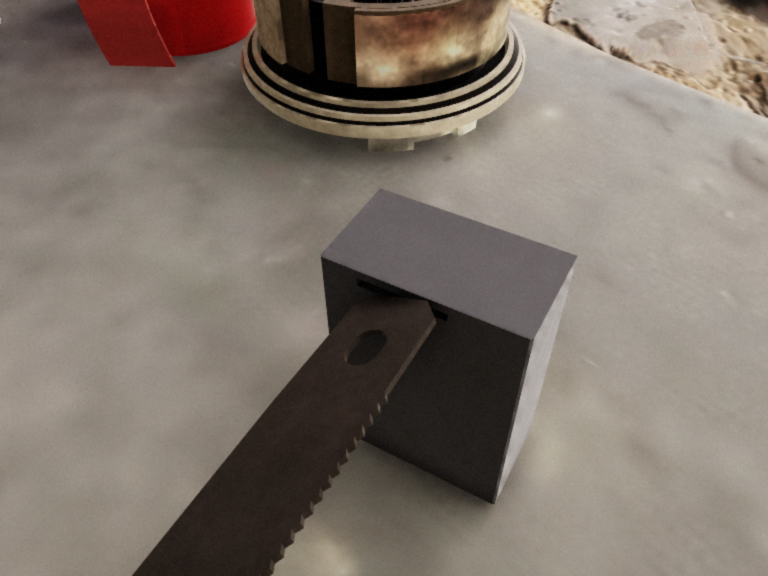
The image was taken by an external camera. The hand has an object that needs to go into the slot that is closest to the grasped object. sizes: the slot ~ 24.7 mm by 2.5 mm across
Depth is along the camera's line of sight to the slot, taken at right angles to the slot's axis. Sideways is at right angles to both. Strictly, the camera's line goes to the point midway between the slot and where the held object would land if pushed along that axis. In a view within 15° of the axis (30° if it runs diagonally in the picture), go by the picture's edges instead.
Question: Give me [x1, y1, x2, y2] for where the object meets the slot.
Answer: [150, 180, 530, 560]
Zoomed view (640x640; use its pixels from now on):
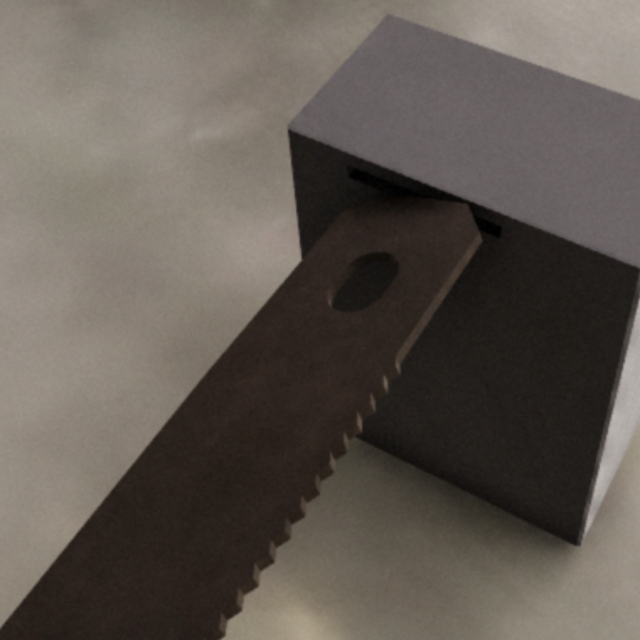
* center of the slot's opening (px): (422, 200)
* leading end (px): (426, 202)
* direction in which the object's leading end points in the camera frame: [0.49, -0.63, 0.60]
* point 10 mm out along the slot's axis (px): (387, 248)
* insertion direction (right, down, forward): [0.49, -0.63, 0.60]
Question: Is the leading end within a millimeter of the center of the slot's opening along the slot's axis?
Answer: yes
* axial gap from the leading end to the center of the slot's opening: 0.3 mm
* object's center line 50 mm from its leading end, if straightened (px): (221, 484)
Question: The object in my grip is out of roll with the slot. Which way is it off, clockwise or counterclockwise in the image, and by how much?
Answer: Counterclockwise, by 20°.
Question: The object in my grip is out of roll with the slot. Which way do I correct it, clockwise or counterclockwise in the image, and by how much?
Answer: Clockwise, by 20°.
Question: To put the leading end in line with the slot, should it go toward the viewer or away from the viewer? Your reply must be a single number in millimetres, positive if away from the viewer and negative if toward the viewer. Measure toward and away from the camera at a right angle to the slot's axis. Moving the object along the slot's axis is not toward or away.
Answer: +0.8
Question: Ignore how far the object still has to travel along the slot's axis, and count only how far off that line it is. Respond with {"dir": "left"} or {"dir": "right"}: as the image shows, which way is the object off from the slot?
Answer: {"dir": "right"}
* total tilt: 0°
